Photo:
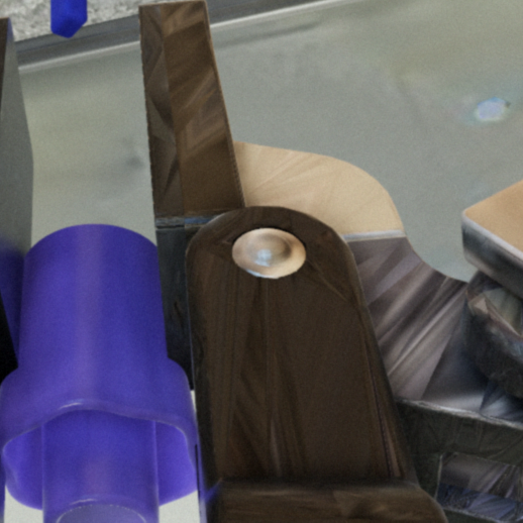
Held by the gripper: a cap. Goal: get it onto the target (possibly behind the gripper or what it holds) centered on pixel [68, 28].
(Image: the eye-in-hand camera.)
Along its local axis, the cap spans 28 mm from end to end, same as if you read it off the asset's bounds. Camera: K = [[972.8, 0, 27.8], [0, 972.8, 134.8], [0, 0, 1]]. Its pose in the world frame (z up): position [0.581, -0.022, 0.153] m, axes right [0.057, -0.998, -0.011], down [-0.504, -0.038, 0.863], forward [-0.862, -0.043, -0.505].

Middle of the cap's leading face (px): [93, 274]
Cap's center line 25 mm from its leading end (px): [100, 492]
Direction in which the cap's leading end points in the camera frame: [0.03, -0.65, 0.76]
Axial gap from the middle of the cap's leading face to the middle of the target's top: 32.4 mm
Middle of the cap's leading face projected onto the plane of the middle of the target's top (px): [87, 28]
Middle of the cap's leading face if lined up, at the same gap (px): [72, 274]
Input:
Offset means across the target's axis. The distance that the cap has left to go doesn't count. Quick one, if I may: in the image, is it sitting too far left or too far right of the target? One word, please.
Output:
right
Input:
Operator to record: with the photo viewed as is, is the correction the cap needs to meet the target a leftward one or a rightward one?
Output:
Leftward
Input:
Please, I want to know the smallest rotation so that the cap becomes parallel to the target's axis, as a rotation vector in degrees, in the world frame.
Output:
[2, -19, 0]
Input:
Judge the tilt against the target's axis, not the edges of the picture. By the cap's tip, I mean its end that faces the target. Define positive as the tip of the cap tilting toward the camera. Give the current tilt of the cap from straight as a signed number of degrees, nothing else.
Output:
-19.3
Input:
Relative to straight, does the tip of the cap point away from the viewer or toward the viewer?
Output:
away
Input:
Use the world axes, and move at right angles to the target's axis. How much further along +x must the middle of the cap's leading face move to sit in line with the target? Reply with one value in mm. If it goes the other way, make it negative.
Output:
-0.1
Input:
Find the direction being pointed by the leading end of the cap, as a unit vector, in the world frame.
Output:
[-0.33, -0.04, -0.94]
